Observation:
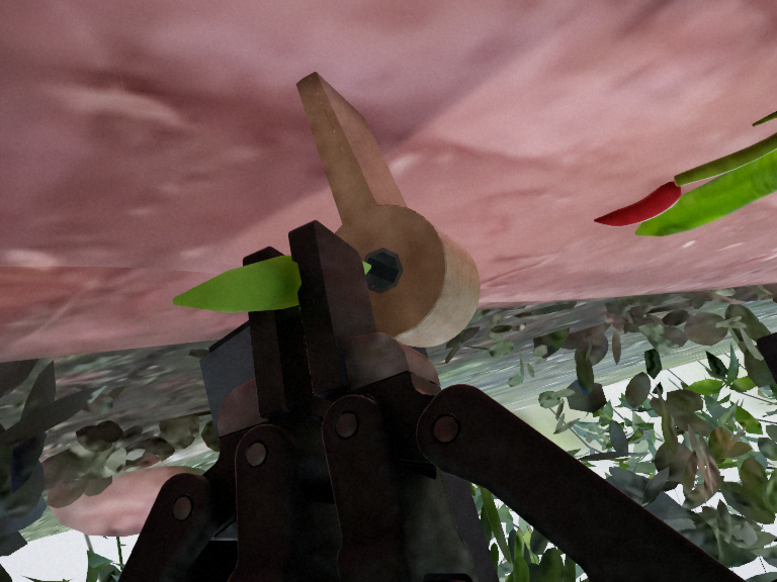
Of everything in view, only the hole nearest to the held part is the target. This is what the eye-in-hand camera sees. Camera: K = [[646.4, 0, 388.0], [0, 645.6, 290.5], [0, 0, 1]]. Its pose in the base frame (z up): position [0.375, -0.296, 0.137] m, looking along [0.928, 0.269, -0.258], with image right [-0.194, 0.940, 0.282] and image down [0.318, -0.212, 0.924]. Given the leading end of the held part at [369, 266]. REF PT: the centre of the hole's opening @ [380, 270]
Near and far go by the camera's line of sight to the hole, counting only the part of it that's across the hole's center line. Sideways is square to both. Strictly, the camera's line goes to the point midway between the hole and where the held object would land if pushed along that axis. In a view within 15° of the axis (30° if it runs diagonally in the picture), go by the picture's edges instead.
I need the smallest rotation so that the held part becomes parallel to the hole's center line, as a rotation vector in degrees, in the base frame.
[8, -12, 0]
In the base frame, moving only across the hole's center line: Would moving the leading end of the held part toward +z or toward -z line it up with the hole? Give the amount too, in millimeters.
1.3 mm -z
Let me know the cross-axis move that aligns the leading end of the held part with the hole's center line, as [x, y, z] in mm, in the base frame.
[0.7, -1.0, -1.3]
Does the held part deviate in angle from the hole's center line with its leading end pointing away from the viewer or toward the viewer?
away
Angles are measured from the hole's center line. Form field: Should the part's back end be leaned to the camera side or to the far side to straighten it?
The back end should be leaned 10.5° to the far side.
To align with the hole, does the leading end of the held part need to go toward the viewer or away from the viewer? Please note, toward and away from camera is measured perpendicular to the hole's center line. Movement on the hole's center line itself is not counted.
away
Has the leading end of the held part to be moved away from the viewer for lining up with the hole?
yes
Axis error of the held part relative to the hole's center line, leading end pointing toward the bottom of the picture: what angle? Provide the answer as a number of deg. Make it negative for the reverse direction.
-10.3
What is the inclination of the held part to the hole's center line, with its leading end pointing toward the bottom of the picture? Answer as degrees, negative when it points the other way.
-10.3
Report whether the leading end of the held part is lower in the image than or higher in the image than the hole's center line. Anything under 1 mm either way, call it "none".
none
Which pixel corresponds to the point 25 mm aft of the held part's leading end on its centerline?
[339, 272]
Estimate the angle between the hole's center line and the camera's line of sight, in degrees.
25.0
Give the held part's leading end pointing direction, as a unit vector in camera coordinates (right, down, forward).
[0.29, -0.10, 0.95]
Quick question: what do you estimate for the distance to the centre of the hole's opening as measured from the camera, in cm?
20.4 cm
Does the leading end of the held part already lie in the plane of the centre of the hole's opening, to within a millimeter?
no
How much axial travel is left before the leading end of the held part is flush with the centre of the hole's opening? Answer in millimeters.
11.9 mm
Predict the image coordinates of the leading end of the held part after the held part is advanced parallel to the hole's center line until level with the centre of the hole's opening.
[385, 273]
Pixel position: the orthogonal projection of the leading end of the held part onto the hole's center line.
[365, 263]
